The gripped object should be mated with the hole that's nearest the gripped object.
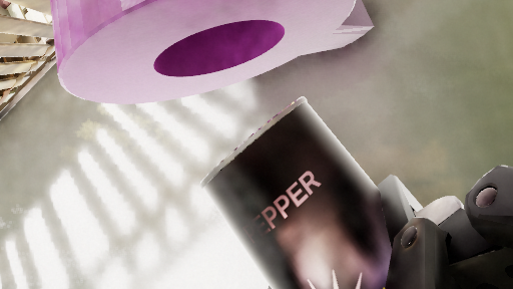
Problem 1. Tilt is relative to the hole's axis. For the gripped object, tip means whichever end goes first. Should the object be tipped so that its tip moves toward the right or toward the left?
Its tip should move toward the right.

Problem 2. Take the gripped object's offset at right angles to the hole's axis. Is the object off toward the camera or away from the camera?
away from the camera

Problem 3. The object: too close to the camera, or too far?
Too far

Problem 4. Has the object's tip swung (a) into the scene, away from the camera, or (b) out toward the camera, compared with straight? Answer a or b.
b

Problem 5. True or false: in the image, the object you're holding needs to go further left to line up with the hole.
True
